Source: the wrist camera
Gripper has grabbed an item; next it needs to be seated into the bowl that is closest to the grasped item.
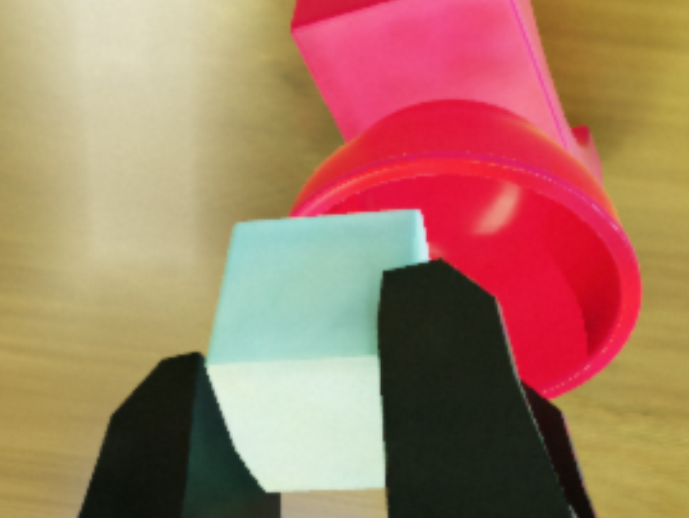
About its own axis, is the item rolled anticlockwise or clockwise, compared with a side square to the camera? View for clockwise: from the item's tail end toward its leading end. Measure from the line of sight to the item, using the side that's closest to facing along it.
anticlockwise
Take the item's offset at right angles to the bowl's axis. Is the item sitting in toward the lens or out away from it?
in
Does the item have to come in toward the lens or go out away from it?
out
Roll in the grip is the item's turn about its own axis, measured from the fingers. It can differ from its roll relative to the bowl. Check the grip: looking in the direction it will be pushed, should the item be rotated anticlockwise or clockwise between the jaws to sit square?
It should be rotated anticlockwise between the jaws.
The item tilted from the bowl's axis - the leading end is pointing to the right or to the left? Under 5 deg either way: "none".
none
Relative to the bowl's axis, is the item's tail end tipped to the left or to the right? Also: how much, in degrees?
0.8 deg right
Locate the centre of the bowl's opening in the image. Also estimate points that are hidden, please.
(450, 301)
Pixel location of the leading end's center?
(342, 280)
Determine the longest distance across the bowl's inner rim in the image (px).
337
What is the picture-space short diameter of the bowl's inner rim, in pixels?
229
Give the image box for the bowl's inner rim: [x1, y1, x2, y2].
[284, 176, 622, 406]
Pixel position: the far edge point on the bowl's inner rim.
(438, 405)
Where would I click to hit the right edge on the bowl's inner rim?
(620, 314)
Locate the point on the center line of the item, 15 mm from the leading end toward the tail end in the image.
(332, 373)
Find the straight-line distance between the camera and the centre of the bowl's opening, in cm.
15.8 cm
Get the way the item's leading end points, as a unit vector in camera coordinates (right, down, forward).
[0.09, -0.64, 0.76]
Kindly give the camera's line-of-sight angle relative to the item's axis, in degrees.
45.9
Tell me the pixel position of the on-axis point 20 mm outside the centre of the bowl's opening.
(447, 429)
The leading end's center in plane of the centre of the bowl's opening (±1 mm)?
yes
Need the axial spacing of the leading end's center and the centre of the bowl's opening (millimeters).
1
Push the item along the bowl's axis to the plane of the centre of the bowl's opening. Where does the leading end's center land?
(342, 277)
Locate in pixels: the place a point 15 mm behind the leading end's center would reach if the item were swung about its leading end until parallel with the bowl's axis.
(330, 373)
